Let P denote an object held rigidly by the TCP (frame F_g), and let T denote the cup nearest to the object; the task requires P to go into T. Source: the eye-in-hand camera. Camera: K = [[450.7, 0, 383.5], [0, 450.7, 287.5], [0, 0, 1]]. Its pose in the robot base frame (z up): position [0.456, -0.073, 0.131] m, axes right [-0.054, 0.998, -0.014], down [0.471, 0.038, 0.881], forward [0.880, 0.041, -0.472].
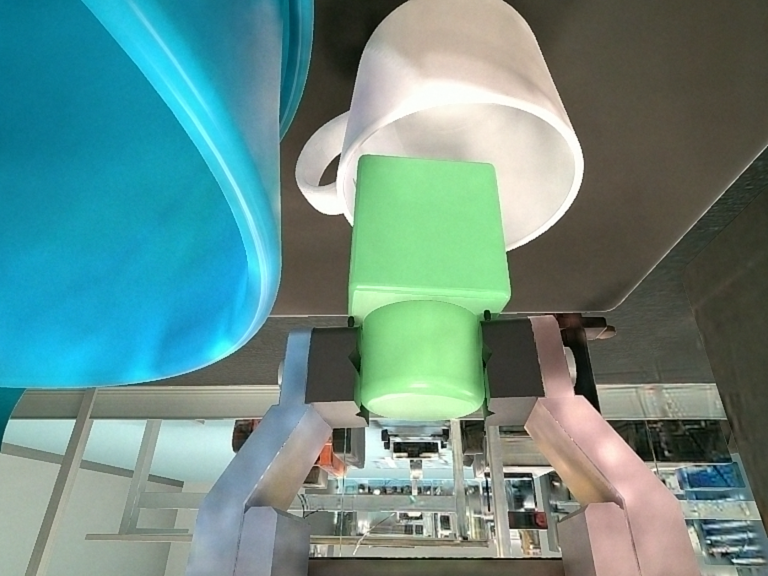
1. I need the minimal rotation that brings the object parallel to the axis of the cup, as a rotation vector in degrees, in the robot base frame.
[-1, 1, 0]
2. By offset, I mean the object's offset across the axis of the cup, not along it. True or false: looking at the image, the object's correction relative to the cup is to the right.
True
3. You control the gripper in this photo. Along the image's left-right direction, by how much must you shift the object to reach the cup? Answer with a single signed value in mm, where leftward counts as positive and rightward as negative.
-9 mm
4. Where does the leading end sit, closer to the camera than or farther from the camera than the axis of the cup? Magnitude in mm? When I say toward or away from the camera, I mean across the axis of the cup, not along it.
3 mm closer
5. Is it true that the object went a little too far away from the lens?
No
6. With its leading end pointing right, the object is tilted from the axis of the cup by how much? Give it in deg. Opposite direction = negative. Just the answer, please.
1
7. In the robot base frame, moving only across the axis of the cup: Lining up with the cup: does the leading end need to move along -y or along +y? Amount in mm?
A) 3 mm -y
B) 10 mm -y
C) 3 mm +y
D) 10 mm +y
D
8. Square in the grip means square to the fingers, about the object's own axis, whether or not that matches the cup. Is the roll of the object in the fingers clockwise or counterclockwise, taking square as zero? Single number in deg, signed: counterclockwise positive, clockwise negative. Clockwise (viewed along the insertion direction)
-11
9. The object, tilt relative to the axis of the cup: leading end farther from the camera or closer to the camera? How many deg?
1° farther
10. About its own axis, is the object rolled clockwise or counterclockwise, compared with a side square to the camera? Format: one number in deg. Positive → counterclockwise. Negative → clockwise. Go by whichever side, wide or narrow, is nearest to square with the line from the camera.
-8
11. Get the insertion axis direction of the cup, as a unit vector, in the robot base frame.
[0.00, 0.00, -1.00]
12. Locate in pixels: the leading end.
[418, 201]
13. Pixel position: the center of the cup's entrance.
[454, 196]
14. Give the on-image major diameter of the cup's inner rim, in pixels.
232
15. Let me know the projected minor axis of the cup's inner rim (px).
152
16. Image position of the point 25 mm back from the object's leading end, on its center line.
[419, 286]
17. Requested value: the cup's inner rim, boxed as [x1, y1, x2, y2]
[344, 102, 575, 257]
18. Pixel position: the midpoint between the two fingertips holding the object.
[419, 333]
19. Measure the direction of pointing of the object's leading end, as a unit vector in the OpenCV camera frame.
[0.03, -0.87, 0.49]
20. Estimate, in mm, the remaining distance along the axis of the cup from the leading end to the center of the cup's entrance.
3 mm
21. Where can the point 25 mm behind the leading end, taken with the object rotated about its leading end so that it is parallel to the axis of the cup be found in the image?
[420, 287]
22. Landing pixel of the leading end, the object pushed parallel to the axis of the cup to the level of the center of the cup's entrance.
[418, 191]
